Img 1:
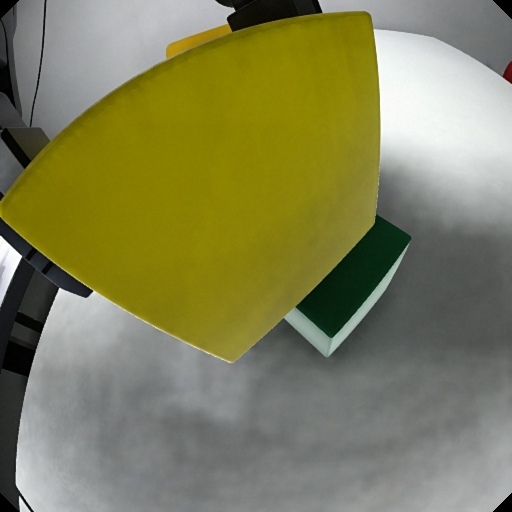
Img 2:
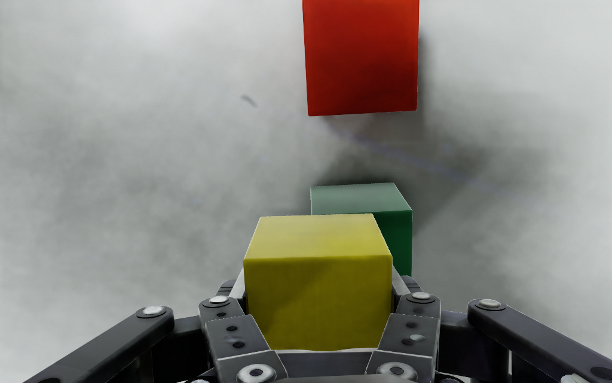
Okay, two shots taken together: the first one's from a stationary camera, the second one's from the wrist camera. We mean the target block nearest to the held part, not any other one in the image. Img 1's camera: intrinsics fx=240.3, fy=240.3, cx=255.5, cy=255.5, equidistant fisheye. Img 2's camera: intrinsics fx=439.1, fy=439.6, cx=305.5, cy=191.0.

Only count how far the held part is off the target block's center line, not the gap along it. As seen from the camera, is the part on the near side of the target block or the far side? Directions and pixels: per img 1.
near

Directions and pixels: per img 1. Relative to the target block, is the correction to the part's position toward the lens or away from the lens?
Away from the lens

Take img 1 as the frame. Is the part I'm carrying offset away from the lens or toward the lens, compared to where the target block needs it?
It's offset toward the lens.

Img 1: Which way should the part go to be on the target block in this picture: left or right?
right

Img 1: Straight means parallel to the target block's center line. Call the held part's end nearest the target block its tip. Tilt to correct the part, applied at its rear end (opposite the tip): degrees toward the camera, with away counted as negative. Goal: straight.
3°

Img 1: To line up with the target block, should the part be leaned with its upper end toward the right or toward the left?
Its upper end should be leaned toward the right.

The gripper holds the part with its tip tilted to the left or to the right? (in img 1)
The tip is tilted to the right.

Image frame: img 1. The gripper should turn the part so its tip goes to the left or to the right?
So the tip goes to the left.
